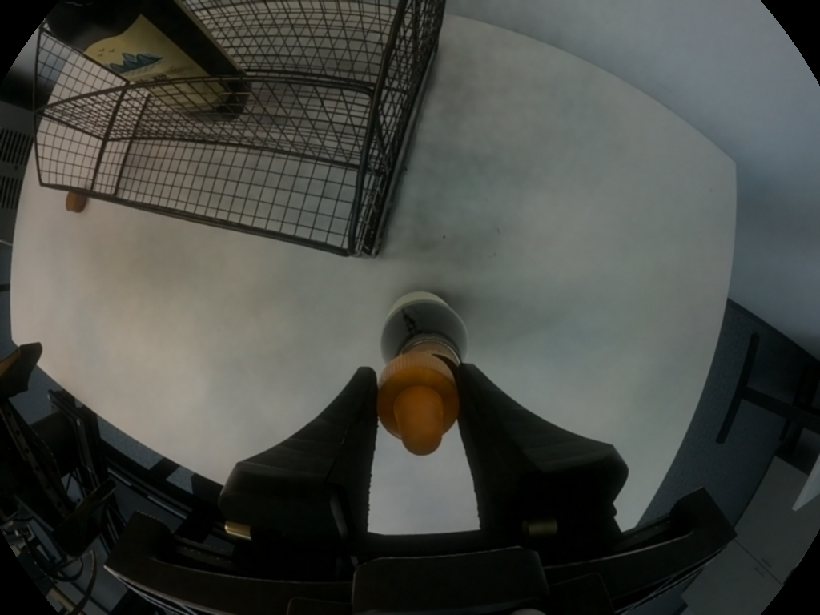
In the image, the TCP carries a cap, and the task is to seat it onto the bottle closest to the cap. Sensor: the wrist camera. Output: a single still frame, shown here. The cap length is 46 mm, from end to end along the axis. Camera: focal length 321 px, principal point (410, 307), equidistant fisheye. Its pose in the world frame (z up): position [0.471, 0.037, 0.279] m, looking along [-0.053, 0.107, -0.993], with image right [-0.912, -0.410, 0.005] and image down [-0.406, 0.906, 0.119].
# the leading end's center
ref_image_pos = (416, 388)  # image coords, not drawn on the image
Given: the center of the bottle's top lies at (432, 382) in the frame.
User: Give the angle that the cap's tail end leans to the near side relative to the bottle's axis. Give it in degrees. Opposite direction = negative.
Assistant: 1

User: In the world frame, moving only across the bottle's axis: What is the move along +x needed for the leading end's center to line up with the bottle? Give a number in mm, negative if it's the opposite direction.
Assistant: -6

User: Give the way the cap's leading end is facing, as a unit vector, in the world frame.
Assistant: [0.00, 0.03, -1.00]
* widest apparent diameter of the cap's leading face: 77 px
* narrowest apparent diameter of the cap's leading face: 71 px
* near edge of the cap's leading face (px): (411, 351)
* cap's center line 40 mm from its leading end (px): (421, 435)
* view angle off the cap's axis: 20 degrees
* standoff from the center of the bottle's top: 4 mm
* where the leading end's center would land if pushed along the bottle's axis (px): (416, 385)
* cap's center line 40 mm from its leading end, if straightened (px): (419, 437)
